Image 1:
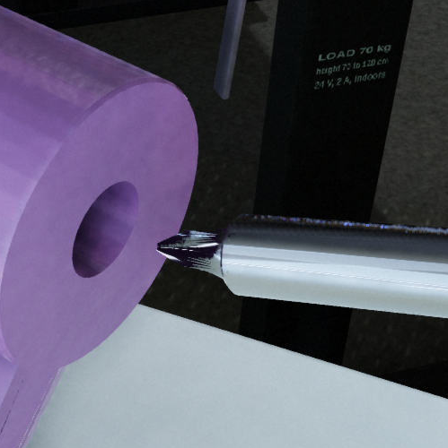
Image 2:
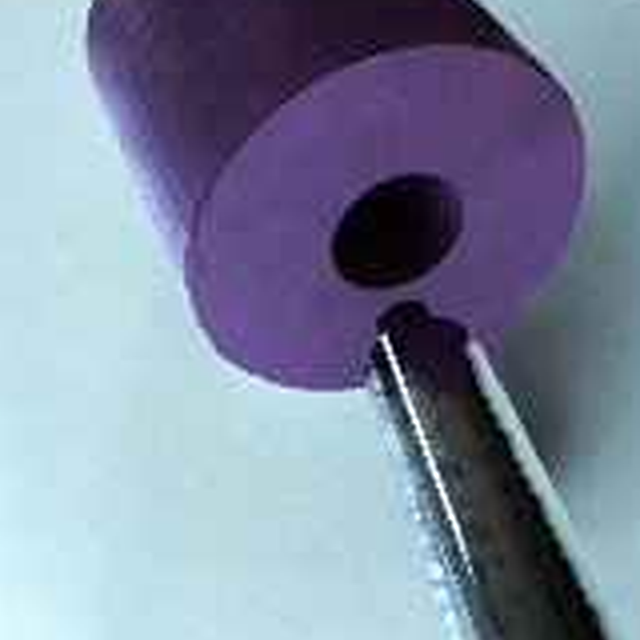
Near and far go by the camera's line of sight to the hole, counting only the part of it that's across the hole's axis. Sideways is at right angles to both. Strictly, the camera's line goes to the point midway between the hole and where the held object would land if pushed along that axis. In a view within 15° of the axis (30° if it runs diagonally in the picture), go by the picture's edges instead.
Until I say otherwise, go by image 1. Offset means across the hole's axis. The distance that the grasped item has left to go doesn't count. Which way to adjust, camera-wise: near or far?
Far.

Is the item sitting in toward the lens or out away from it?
in

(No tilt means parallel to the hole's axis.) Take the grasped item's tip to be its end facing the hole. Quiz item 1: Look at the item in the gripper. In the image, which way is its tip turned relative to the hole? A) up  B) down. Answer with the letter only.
B

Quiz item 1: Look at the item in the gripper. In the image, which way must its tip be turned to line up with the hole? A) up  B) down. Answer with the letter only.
A

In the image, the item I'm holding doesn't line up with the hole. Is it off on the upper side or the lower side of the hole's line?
upper

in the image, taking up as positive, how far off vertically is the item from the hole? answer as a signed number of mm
+1.1 mm

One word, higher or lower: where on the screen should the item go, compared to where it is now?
lower

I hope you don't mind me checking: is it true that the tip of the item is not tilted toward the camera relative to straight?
Yes

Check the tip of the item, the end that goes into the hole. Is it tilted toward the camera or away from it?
Away from it

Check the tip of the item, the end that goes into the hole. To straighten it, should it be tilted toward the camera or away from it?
Toward the camera
